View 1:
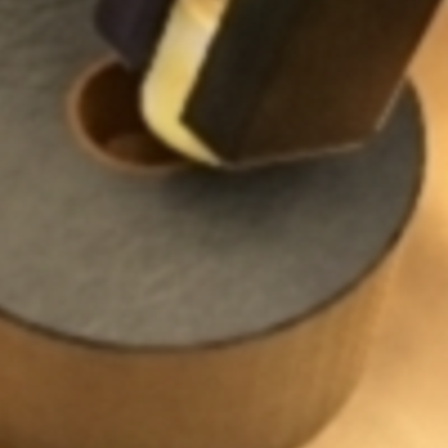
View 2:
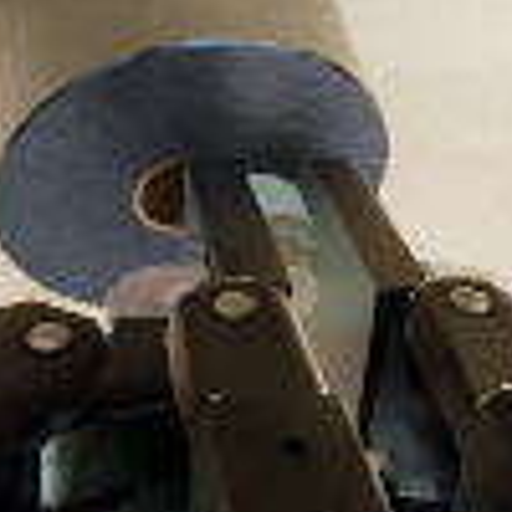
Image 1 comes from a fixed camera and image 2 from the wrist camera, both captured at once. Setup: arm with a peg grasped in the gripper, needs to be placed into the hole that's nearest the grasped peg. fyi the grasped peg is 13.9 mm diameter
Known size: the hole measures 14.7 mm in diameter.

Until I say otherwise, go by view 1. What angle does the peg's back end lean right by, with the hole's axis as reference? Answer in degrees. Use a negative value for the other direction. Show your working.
Leading end at (205, 126)
10 mm back along its center line: (241, 38)
If it were straight, that would be at (213, 54)
The difference has a component of 26.6 px right
At about 10.96 px/mm, that's 26.6 / 10.96 = 2.4 mm
Its back end leans asin(2.4 / 10) = 14° that way, so its leading end points left
So: 14

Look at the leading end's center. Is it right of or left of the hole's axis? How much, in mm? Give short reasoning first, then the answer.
Leading end at (205, 126), hole at (150, 108)
Gap along the axis ≈ 4.9 mm
Pushed straight in, it lands at (202, 159)
Its miss has a component of 56.0 px right
Scale that way ≈ 10.04 px/mm
Offset = 56.0 / 10.04 = 5.6 mm
So: Right, 5.6 mm

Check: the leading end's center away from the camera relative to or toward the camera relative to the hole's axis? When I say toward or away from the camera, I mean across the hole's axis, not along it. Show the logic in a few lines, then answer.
View 1: leading end at (205, 126), hole at (150, 108)
View 2: leading end at (257, 216), hole at (192, 194)
Let g be the gap along the axis, d the offset away from view 1's camera, and s the offset to the right in view 1
s ≈ 5.6 mm
In view 1 it looks -1.4 mm out along the axis: 0.66 g + 0.75 d - 0.02 s = -1.4
In view 2 it looks 5.0 mm out along the axis: 0.77 g - 0.52 d - 0.36 s = 5.0
Solving: g = 5.0 mm, d = -6.1 mm
So: Toward

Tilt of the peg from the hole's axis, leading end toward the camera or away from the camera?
Toward

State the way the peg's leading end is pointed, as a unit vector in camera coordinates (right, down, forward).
[-0.39, 0.82, 0.41]

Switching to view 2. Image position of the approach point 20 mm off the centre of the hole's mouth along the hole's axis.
(218, 311)

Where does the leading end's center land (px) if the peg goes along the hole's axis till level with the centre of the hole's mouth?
(250, 189)
